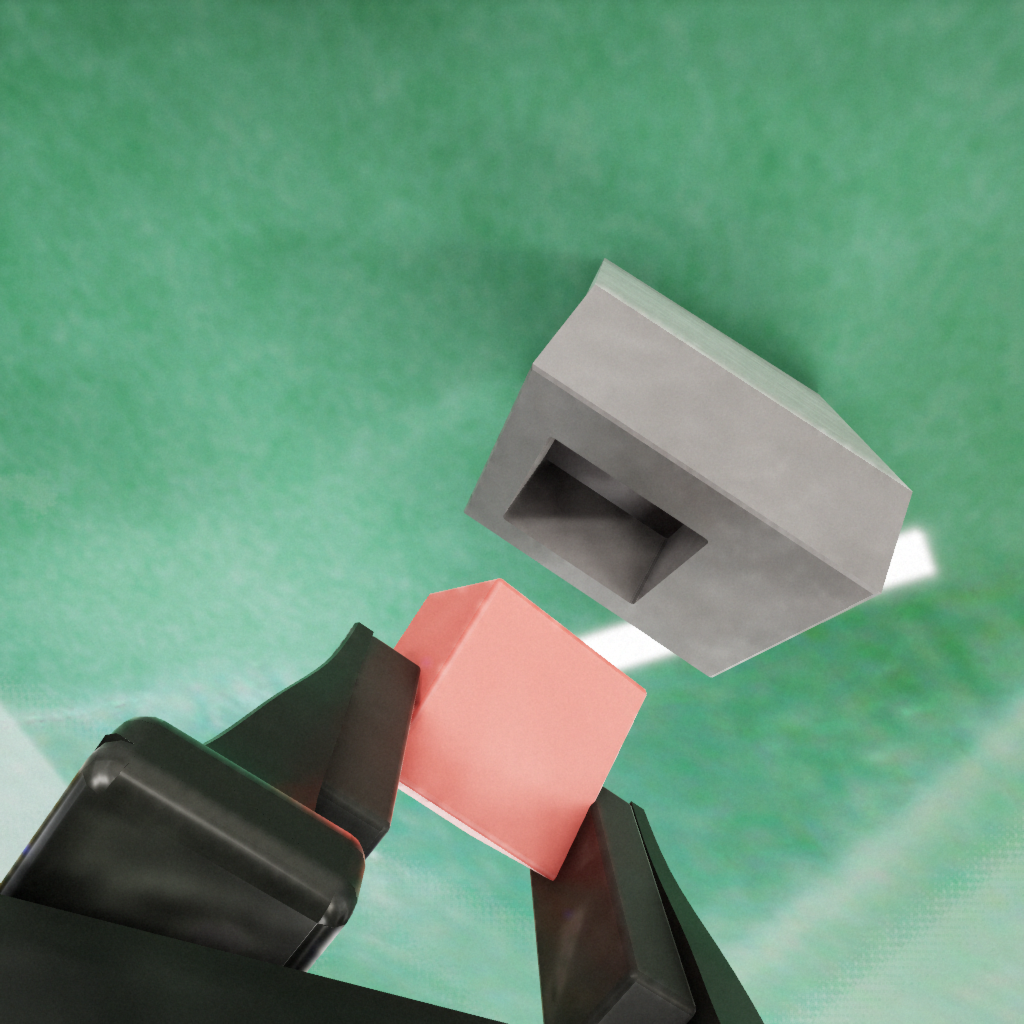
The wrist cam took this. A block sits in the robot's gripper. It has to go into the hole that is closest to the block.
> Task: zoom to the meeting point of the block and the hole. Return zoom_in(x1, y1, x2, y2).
zoom_in(240, 280, 870, 910)
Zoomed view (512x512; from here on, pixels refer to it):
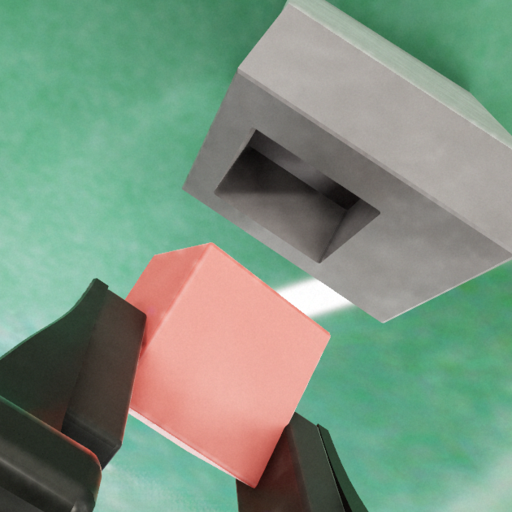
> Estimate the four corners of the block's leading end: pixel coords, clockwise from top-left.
[154, 253], [211, 240], [333, 334], [255, 328]
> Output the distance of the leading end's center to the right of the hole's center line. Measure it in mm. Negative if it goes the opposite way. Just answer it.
0.3
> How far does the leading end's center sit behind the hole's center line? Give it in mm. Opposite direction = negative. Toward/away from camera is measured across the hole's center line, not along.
0.3
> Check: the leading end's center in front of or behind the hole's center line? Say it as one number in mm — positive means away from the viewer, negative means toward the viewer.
0.3
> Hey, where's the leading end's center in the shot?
[236, 290]
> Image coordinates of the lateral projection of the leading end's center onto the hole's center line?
[235, 289]
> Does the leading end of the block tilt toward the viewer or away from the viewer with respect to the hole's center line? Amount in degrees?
toward, 7.7°
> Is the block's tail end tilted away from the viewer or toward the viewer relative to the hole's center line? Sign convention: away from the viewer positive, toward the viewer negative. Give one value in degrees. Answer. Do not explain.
7.7
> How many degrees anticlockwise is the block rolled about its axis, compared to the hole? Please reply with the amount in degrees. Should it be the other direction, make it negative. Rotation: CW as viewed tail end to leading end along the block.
-16.8
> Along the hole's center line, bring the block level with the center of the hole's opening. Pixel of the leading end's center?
[289, 203]
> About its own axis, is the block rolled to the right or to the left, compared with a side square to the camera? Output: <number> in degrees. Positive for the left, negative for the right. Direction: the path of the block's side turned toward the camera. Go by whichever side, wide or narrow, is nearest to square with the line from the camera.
-22.5
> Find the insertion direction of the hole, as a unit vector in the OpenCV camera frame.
[0.49, -0.71, 0.51]
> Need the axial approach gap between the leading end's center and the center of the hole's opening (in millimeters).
29.1 mm
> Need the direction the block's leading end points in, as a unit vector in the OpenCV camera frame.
[0.49, -0.78, 0.39]
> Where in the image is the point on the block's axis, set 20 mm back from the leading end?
[193, 365]
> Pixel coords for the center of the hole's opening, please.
[288, 201]
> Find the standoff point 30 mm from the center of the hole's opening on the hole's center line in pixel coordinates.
[233, 292]
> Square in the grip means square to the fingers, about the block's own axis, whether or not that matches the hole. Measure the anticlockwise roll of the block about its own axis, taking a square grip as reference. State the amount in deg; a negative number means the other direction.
-6.6
